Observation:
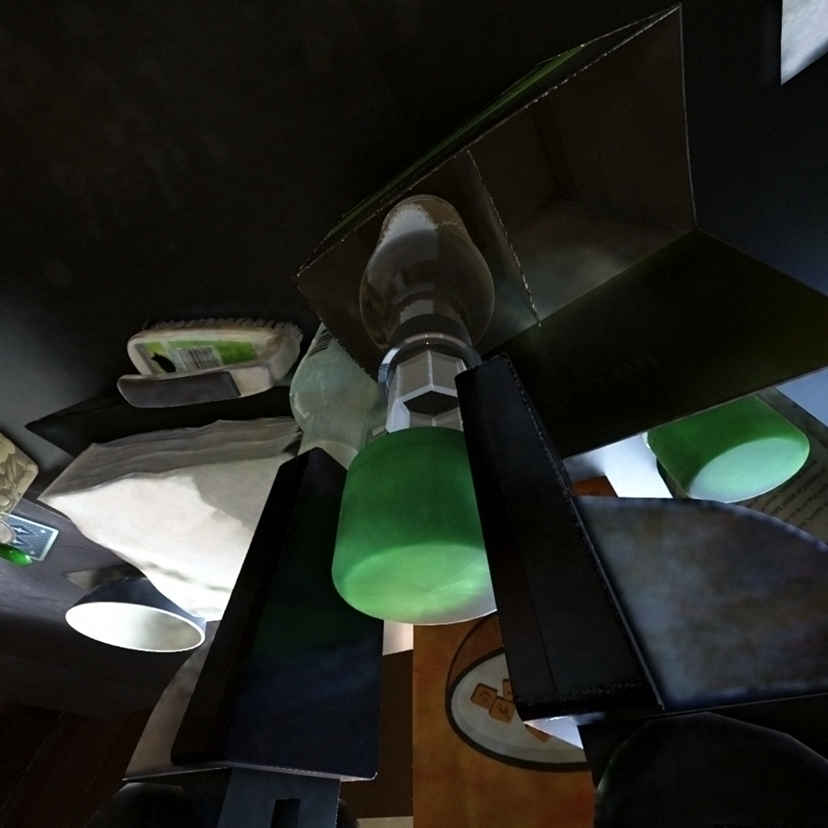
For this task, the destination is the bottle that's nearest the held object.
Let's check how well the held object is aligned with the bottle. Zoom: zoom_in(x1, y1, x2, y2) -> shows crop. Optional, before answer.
zoom_in(150, 230, 560, 640)
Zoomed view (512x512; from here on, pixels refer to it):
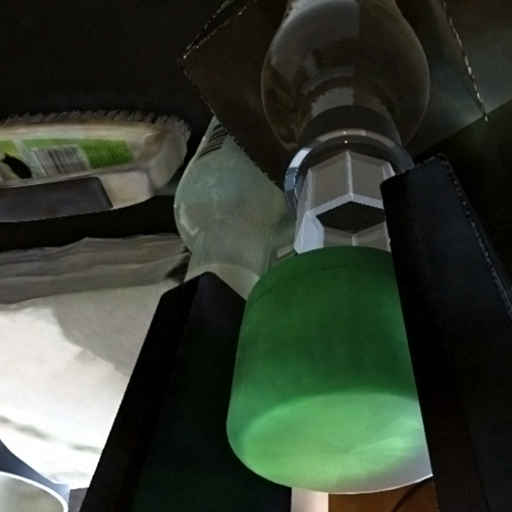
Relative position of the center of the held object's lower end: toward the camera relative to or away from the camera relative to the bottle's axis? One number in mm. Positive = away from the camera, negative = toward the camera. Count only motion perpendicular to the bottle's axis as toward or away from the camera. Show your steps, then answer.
Leading end at [343, 317], bottle at [354, 243]
Gap along the axis ≈ 19.1 mm
Pushed straight on, it lands at [340, 227]
Its miss has a component of 17.0 px toward the camera
Scale that way ≈ 4.6 px/mm
Offset = 17.0 / 4.6 = 3.7 mm
Answer: -3.7
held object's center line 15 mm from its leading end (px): [349, 431]
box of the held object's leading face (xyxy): [245, 244, 443, 373]
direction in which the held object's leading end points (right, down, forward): [-0.01, -0.63, 0.77]
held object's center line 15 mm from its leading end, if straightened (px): [347, 430]
